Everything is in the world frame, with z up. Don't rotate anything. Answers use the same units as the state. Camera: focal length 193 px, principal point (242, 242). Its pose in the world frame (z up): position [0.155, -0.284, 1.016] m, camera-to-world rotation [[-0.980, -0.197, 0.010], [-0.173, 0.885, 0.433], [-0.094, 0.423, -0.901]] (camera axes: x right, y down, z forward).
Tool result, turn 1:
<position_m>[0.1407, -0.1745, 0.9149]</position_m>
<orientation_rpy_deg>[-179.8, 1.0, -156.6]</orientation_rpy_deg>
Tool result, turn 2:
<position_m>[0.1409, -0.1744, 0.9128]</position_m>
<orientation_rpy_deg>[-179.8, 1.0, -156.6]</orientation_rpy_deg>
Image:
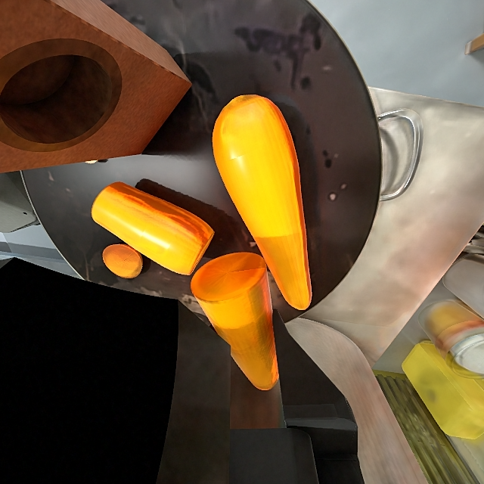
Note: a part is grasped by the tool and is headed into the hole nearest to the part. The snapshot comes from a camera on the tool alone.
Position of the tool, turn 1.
[0.1407, -0.1745, 0.9149]
